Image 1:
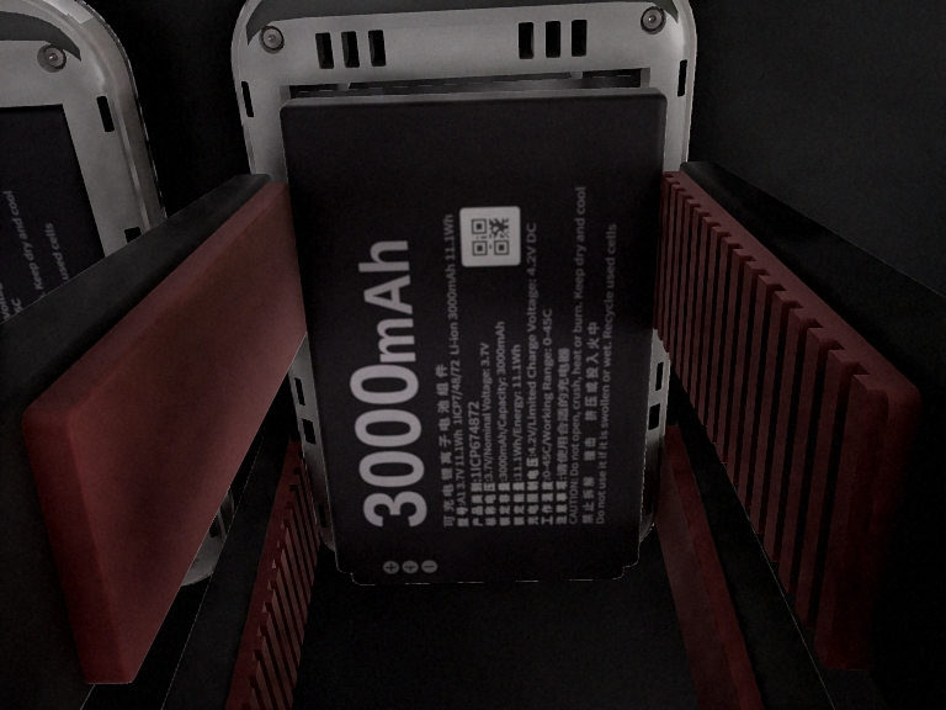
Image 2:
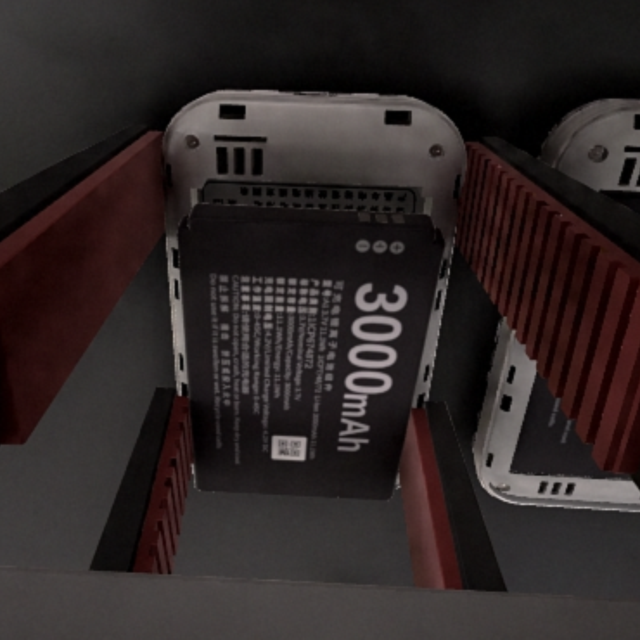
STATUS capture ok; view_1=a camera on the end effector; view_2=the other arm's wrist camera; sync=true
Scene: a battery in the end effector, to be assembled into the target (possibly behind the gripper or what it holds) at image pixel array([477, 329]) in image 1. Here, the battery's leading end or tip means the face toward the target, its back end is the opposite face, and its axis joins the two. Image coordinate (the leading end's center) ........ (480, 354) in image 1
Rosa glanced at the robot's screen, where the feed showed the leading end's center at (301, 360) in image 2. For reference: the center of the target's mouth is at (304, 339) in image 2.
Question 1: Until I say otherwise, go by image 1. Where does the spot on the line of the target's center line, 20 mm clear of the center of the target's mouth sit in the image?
(479, 402)

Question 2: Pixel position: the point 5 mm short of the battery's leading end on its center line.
(481, 369)

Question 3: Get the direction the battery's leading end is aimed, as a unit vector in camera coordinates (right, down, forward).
[0.00, -0.45, 0.89]

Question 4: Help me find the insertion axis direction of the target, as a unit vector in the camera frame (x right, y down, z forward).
[-0.02, -0.53, 0.85]

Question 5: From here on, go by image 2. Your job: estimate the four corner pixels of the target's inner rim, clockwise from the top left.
(188, 174), (436, 184), (395, 469), (202, 458)

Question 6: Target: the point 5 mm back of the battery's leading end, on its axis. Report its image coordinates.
(301, 376)

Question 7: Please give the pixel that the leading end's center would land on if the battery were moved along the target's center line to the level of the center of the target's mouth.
(302, 339)

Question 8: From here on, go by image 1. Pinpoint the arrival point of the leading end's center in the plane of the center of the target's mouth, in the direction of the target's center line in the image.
(479, 328)

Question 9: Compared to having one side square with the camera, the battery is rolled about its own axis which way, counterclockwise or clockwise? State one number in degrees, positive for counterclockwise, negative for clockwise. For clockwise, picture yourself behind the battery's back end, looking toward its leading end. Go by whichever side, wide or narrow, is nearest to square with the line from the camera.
1

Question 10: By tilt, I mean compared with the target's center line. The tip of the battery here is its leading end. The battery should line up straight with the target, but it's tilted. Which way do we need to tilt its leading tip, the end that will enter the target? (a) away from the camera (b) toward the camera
b

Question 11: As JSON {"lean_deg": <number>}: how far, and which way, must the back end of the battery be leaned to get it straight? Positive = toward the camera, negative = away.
{"lean_deg": -5}

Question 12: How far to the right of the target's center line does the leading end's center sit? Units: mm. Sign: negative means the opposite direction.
0

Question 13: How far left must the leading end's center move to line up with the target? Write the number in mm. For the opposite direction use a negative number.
0

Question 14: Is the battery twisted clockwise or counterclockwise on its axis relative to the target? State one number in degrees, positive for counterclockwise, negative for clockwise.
-1
